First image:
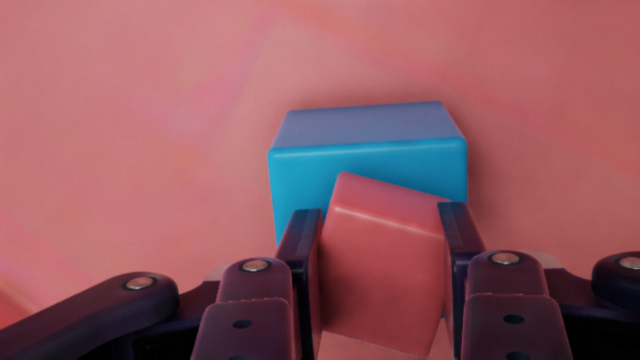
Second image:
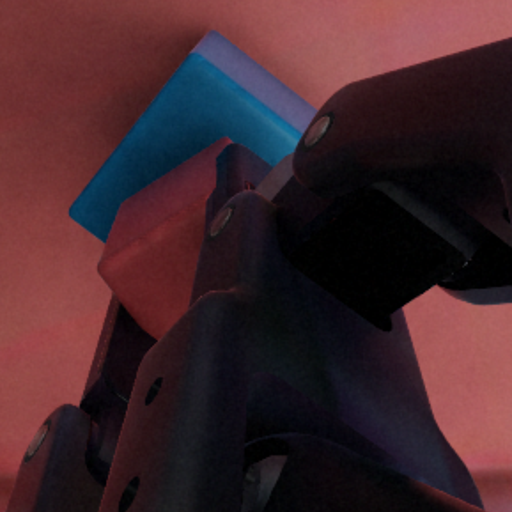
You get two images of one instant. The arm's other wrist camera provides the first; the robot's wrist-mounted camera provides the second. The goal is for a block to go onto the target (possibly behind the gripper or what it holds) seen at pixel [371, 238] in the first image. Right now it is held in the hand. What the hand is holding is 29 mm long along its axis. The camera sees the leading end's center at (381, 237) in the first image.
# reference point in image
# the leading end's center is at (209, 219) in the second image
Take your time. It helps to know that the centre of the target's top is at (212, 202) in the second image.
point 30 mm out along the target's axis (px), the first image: (374, 295)
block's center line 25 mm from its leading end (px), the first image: (380, 276)
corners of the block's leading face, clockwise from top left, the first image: (339, 168), (454, 199), (420, 303), (311, 274)
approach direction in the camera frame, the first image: [0.05, -0.31, 0.95]
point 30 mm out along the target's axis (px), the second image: (197, 267)
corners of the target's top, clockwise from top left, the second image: (191, 51), (368, 189), (231, 342), (63, 216)
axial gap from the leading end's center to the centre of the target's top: 2.6 mm
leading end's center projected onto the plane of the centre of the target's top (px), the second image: (210, 214)
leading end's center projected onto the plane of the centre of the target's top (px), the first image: (380, 233)
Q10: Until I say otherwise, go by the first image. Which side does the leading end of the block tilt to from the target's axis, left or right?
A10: right
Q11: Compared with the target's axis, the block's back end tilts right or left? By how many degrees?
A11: left, 2 degrees
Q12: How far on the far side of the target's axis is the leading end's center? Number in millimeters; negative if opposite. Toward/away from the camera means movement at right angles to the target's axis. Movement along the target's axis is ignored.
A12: -1.3
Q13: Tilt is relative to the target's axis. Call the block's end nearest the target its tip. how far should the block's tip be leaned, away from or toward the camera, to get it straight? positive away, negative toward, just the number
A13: -4°
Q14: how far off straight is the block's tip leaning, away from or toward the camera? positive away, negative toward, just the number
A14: +4°
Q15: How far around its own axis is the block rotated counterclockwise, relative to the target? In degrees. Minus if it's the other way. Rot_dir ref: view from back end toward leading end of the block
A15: -18
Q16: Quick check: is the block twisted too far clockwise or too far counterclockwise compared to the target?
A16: clockwise
